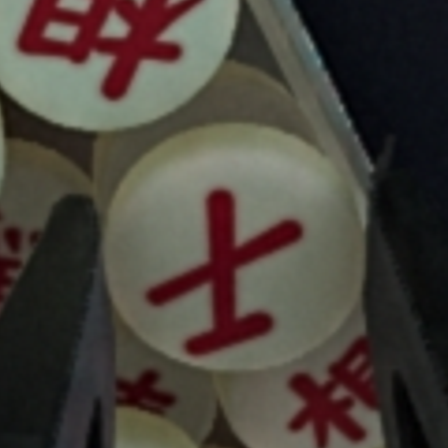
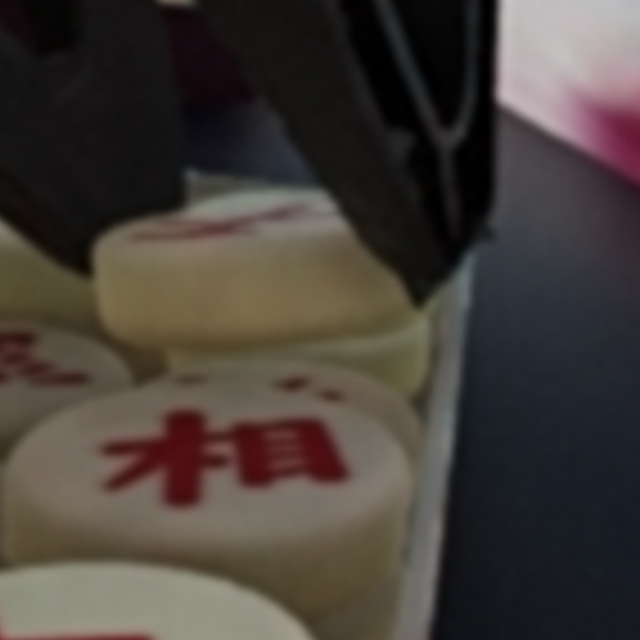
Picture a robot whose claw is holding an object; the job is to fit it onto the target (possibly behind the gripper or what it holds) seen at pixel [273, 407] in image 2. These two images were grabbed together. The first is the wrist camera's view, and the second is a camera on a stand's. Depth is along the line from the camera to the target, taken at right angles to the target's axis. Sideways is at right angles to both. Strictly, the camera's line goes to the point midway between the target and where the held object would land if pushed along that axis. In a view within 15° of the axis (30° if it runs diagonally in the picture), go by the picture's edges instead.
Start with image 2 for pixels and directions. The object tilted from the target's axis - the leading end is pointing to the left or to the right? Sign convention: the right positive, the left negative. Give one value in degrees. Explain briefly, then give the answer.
Leading end at [272, 321]
10 mm back along its center line: [259, 211]
If it were straight, that would be at [279, 215]
The difference has a component of 20.0 px to the left
At about 12.4 px/mm, that's 20.0 / 12.4 = 1.6 mm
Its back end leans asin(1.6 / 10) = 9° that way, so its leading end points to the right
Final answer: +9
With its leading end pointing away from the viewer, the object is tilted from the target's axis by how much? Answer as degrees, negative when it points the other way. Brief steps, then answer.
If it were straight, the object would be seen about 69° from end-on
It's seen about 79° from end-on
Its back end leans 79 - 69 = 10° away from the viewer, so its leading end points toward the viewer
Final answer: -10
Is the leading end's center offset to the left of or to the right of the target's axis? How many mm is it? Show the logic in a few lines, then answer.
Leading end at [272, 321], target at [273, 407]
Gap along the axis ≈ 8.7 mm
Pushed straight on, it lands at [266, 409]
Its miss has a component of 7.2 px to the left
Scale that way ≈ 11.83 px/mm
Offset = 7.2 / 11.83 = 0.6 mm
Final answer: left, 0.6 mm
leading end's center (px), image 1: [233, 230]
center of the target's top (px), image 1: [217, 189]
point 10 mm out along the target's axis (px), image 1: [239, 231]
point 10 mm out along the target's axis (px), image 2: [280, 306]
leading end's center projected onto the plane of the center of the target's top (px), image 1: [214, 194]
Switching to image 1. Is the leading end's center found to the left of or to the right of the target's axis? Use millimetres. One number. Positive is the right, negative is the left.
-0.5
